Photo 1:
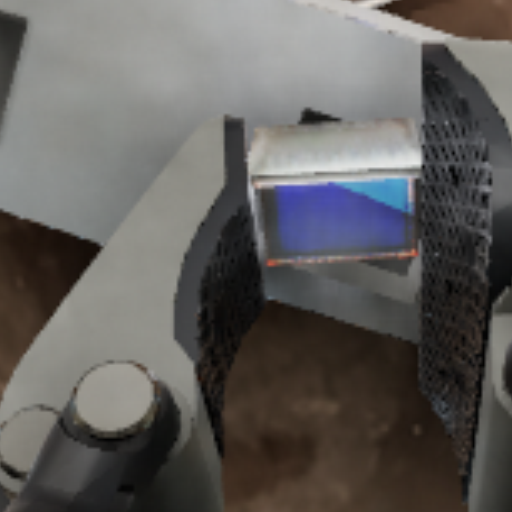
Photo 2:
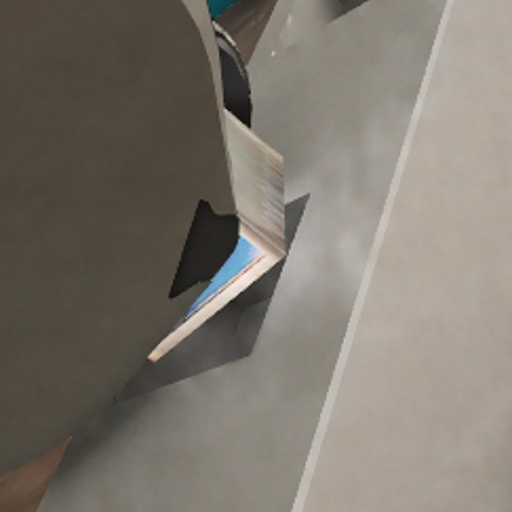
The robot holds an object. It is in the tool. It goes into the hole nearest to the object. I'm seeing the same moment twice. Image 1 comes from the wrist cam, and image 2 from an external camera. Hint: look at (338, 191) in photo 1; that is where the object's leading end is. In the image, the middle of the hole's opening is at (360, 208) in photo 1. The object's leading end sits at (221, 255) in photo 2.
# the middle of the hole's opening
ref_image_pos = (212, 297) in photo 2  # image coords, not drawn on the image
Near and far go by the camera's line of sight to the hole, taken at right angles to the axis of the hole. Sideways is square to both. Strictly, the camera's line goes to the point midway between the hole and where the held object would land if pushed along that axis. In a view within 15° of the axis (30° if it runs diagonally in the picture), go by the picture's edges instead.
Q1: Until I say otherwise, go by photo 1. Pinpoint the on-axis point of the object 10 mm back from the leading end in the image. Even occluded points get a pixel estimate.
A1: (339, 216)
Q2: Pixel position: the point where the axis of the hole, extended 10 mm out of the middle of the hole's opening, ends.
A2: (363, 230)
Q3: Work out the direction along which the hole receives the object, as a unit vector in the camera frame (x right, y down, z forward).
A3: [0.03, -0.24, 0.97]
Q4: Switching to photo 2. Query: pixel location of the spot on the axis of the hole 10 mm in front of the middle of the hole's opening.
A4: (148, 241)
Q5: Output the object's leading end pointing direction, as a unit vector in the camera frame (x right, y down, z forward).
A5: [0.66, 0.59, 0.47]
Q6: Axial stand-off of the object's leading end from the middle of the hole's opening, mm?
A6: 2.1 mm
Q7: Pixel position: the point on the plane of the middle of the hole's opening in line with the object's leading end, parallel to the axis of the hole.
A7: (234, 267)
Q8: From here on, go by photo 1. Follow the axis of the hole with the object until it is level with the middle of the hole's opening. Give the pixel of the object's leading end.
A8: (338, 187)
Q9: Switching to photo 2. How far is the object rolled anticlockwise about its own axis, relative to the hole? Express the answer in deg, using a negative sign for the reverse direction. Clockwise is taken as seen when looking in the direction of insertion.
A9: 22.2
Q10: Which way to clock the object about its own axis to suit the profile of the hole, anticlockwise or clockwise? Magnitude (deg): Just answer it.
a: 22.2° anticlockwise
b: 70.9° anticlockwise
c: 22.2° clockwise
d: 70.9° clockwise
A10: c
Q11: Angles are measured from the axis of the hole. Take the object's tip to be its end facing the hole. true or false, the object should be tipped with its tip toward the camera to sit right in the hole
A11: false
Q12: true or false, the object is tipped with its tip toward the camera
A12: true
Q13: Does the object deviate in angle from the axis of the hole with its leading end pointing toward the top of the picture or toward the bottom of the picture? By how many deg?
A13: 2.7° up
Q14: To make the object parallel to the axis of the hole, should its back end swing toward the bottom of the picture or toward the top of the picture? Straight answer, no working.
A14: Up
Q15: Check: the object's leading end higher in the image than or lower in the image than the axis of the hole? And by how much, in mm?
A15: 4.2 mm higher
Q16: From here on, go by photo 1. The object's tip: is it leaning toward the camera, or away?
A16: toward
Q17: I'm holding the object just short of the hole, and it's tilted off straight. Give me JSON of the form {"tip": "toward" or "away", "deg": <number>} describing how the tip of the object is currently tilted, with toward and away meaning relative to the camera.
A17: {"tip": "toward", "deg": 3.4}
